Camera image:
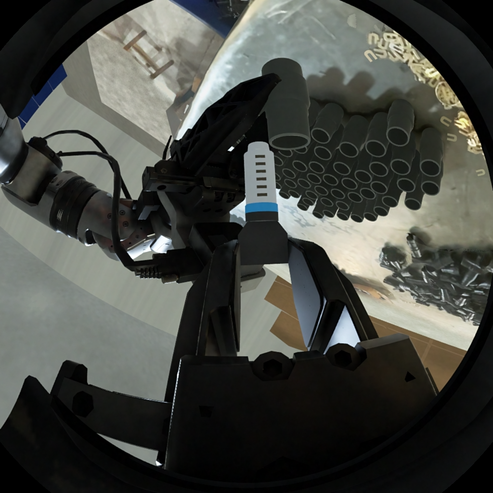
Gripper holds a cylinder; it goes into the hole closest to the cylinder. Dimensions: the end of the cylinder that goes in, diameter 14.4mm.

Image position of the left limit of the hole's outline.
(271, 143)
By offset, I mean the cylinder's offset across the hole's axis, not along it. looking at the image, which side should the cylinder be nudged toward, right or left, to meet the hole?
right
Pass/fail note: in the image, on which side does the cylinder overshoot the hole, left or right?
Left
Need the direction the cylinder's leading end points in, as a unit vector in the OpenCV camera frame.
[-0.04, -1.00, -0.05]
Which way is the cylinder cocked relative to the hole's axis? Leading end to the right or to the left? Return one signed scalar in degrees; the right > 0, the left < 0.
-0.4
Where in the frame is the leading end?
(258, 145)
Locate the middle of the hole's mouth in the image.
(289, 143)
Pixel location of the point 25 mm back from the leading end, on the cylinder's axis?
(260, 194)
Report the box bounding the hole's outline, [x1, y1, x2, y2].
[271, 135, 308, 149]
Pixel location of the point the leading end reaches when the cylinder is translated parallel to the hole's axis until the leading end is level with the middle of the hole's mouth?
(258, 143)
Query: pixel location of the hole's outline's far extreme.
(289, 149)
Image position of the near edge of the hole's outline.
(290, 135)
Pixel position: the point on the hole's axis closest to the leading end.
(290, 145)
